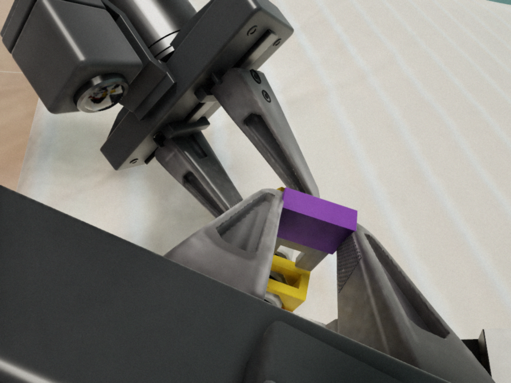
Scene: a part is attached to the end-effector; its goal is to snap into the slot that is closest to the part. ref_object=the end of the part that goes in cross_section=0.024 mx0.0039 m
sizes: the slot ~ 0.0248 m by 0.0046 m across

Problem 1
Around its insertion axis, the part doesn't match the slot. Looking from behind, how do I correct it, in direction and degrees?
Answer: Clockwise by 2°

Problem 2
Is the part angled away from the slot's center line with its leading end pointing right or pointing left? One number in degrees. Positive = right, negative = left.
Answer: 0

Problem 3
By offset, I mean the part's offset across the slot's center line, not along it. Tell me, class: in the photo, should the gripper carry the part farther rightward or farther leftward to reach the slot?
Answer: It should carry it farther leftward.

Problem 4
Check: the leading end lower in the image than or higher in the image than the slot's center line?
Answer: higher

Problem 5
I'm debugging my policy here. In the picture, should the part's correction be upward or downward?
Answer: Downward

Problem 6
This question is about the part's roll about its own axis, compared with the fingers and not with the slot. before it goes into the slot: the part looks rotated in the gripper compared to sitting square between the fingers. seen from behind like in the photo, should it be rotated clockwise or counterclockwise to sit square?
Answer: clockwise

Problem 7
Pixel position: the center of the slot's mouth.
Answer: (272, 271)

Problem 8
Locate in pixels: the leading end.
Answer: (281, 261)

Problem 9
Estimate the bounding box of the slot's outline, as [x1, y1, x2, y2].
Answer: [242, 254, 301, 288]

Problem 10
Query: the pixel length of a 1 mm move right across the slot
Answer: 2.3

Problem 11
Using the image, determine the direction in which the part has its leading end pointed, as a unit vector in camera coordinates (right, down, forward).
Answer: [-0.21, 0.55, 0.80]

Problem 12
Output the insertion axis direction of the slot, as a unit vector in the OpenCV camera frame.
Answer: [-0.22, 0.57, 0.79]

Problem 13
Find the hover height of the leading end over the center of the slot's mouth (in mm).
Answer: 5 mm

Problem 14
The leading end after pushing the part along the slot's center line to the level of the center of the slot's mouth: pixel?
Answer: (278, 266)
